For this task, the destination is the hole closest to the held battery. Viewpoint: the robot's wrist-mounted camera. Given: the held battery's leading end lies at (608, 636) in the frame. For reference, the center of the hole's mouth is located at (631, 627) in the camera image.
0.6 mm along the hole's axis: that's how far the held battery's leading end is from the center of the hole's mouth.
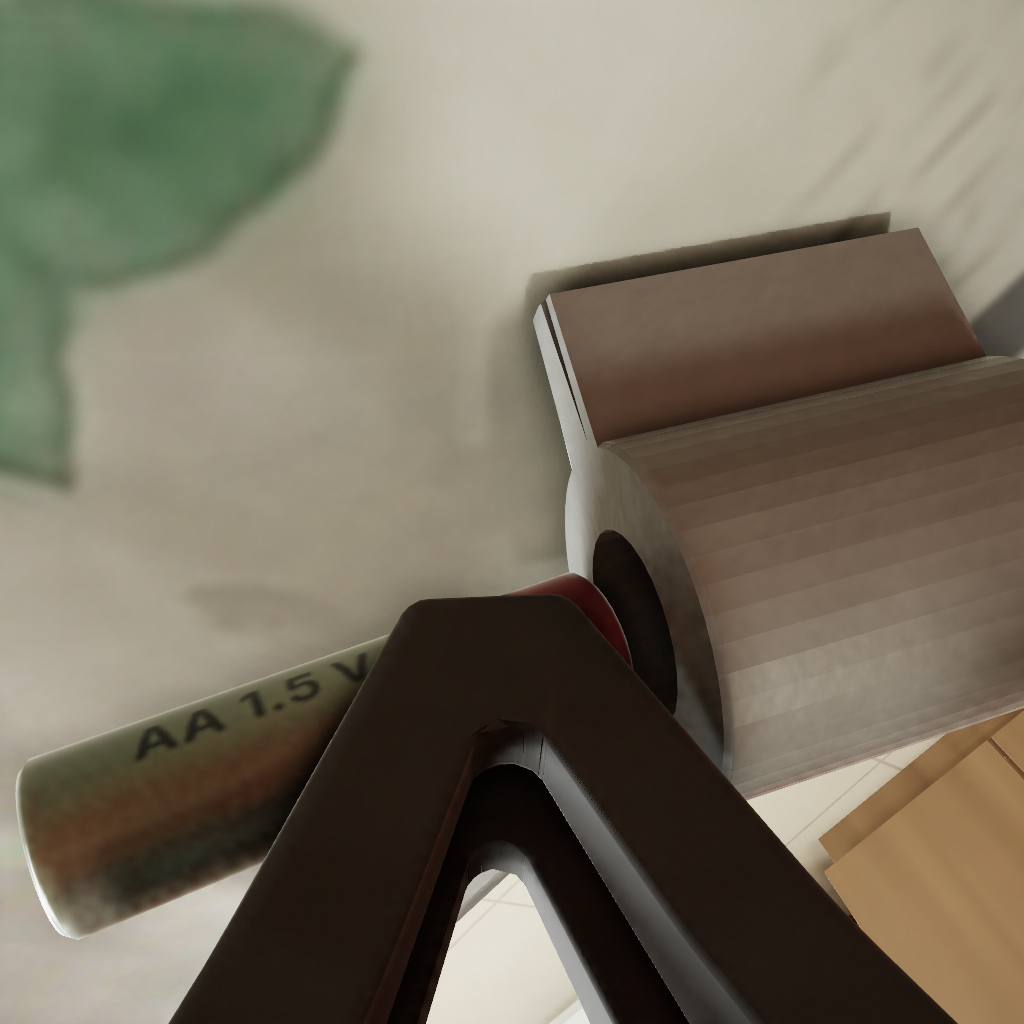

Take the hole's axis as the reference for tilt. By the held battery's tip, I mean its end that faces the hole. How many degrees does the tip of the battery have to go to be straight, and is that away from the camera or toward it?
6°, toward the camera

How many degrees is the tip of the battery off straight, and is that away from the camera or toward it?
6°, away from the camera

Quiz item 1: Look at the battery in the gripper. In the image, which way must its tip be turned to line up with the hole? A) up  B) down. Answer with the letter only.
B

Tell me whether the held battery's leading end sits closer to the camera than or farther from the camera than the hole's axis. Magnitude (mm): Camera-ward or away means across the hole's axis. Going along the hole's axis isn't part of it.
farther, 5.6 mm

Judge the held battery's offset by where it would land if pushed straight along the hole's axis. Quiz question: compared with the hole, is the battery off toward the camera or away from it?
Away from it

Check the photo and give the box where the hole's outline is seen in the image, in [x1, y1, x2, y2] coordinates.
[592, 529, 677, 726]

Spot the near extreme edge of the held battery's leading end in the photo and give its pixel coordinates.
(636, 628)

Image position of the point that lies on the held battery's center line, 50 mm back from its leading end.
(45, 851)

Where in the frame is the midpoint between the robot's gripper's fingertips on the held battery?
(485, 656)

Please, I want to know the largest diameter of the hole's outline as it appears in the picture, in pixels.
205 px

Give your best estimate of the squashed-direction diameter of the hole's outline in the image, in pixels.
65 px

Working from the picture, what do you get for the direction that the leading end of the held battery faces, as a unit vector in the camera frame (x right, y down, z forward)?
[0.90, -0.28, 0.34]

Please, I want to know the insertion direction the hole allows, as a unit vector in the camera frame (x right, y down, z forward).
[0.95, -0.22, 0.23]

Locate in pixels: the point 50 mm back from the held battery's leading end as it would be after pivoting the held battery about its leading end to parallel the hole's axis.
(50, 791)

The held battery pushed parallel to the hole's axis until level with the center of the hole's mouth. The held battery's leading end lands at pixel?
(614, 635)
